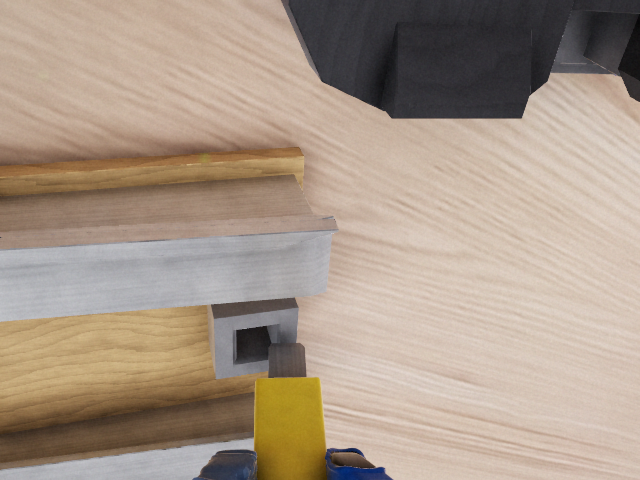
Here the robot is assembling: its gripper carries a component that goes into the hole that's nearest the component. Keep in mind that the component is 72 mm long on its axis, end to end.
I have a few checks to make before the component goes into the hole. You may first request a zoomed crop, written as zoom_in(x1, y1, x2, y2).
zoom_in(140, 270, 350, 480)
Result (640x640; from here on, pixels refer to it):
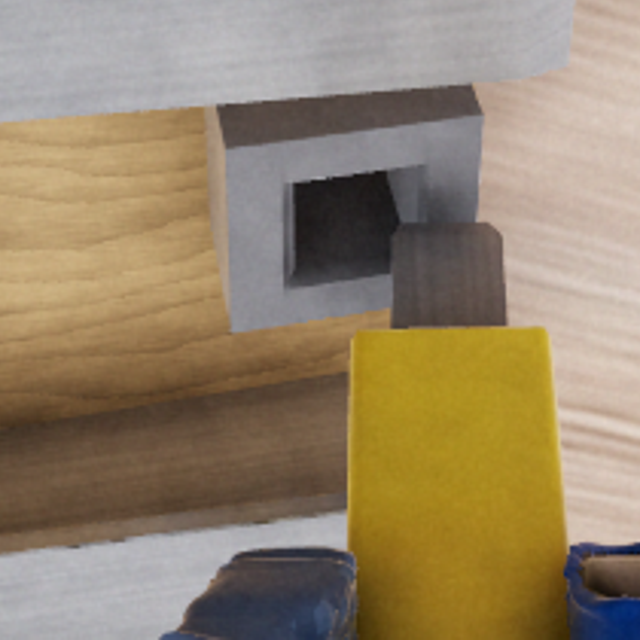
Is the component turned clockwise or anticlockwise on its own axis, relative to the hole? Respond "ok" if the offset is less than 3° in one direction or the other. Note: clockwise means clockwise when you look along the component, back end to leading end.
ok
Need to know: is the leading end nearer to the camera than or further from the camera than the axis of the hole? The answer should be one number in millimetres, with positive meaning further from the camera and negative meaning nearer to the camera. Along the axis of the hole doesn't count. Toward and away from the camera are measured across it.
4.3
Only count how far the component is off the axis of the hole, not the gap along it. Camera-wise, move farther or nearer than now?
Nearer
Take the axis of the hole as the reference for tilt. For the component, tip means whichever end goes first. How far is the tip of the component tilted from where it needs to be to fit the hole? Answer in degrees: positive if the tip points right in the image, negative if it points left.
+12°
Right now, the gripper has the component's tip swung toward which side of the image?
Right
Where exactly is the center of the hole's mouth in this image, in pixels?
(355, 227)
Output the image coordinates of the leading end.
(445, 252)
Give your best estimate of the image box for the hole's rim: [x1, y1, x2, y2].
[287, 167, 424, 286]
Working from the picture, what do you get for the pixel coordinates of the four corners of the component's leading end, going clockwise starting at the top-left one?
(396, 218), (495, 216), (492, 285), (395, 286)
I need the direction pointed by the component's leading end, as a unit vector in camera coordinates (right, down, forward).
[-0.07, -0.59, 0.80]
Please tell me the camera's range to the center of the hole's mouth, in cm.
21.4 cm
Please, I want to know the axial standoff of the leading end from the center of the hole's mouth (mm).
3.6 mm
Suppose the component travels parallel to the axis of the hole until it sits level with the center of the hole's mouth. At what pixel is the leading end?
(437, 229)
